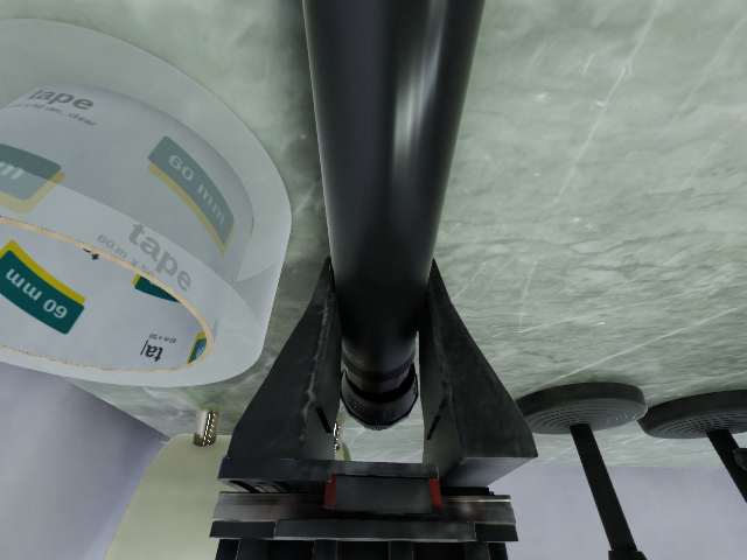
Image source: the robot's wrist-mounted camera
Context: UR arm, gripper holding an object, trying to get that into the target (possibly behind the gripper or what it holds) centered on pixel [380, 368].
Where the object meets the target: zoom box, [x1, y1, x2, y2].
[210, 170, 520, 480]
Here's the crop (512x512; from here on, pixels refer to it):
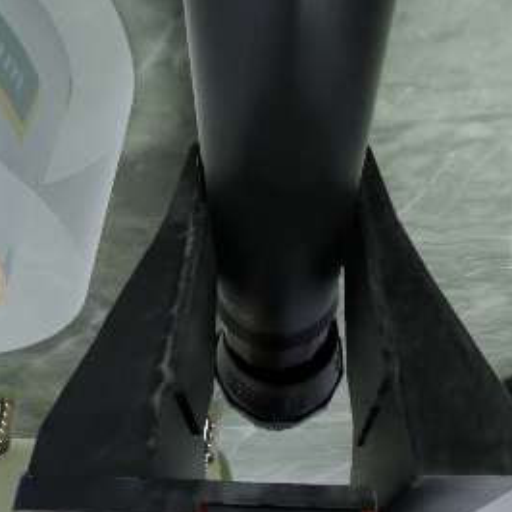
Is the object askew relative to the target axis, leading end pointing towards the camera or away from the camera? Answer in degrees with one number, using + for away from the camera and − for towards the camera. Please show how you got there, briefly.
Leading end at (275, 316)
50 mm back along its center line: (278, 239)
If it were straight, that would be at (280, 234)
The difference has a component of 4.9 px towards the camera
At about 2.98 px/mm, that's 4.9 / 2.98 = 1.6 mm
Its back end leans asin(1.6 / 50) = 2° that way, so its leading end points away from the camera
=> 2
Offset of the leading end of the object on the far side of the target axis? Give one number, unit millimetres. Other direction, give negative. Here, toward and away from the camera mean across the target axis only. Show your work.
Leading end at (275, 316), target at (280, 328)
Gap along the axis ≈ 4.2 mm
Pushed straight in, it lands at (274, 322)
Its miss has a component of 6.0 px away from the camera
Scale that way ≈ 2.64 px/mm
Offset = 6.0 / 2.64 = 2.3 mm
=> 2.3
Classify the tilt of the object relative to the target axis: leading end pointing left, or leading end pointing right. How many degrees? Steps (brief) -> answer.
Leading end at (275, 316)
50 mm back along its center line: (278, 239)
If it were straight, that would be at (280, 234)
The difference has a component of 1.4 px left
At about 3.59 px/mm, that's 1.4 / 3.59 = 0.4 mm
Its back end leans asin(0.4 / 50) = 0° that way
=> 0°
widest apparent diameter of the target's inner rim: 114 px
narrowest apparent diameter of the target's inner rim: 106 px
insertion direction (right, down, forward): [-0.02, 0.65, 0.76]
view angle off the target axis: 25°
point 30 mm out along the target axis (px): (284, 285)
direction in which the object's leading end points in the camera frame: [-0.01, 0.62, 0.78]
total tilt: 2°
